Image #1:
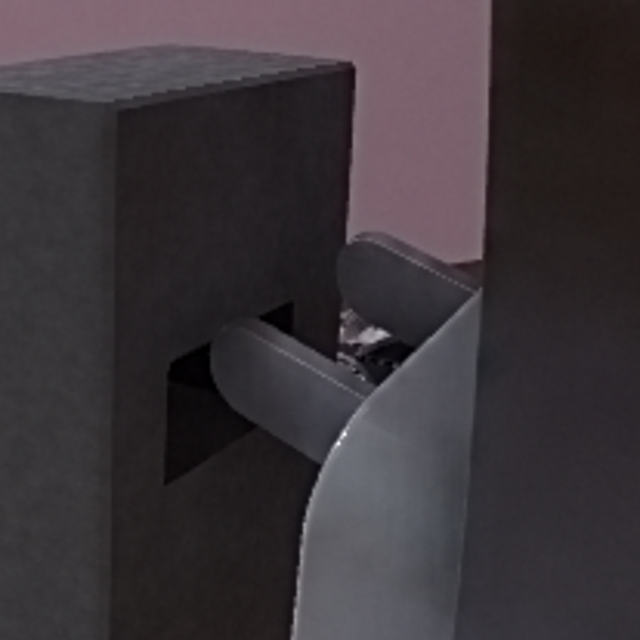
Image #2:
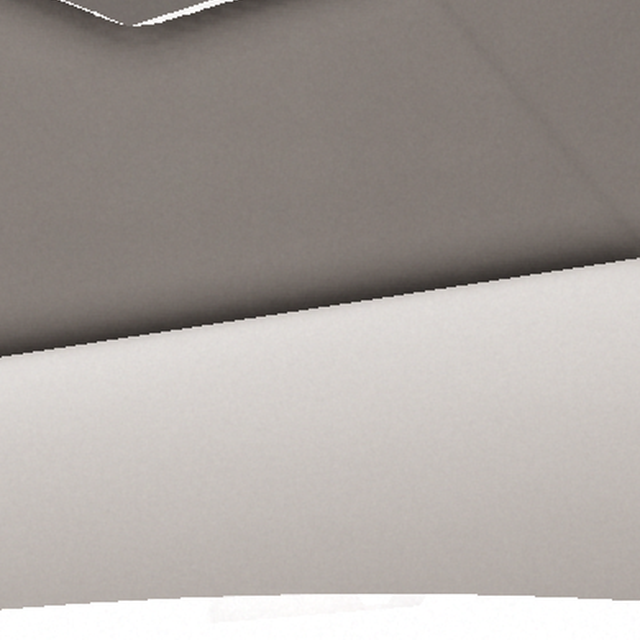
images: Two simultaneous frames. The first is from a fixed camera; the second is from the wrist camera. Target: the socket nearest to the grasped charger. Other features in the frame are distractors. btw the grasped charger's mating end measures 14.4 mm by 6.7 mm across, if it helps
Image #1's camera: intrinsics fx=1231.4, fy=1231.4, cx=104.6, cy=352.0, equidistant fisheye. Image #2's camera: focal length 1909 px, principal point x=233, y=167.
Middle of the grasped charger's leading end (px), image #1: x=279, y=302
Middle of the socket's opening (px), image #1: x=233, y=387
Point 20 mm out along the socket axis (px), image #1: x=537, y=464
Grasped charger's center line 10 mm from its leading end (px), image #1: x=416, y=369
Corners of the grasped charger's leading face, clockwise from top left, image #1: x=208, y=317, x=346, y=218, x=339, y=289, x=205, y=391
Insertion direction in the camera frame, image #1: [-0.81, -0.20, 0.55]
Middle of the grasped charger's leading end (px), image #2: x=271, y=610
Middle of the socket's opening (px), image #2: x=304, y=576
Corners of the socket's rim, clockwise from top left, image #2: x=190, y=549, x=421, y=528, x=426, y=605, x=181, y=626
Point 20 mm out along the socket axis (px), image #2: x=261, y=313
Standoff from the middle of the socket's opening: 2.0 mm
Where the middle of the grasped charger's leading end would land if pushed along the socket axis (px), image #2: x=276, y=636
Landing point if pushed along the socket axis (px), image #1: x=250, y=296
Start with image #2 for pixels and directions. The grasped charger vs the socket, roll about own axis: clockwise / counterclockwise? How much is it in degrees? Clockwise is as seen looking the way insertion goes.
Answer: 16° counterclockwise
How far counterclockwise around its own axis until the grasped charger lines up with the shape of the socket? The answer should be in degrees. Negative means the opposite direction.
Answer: -16
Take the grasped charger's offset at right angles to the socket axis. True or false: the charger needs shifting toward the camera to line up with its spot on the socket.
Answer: False
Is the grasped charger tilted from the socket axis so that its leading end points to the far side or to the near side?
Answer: Near side
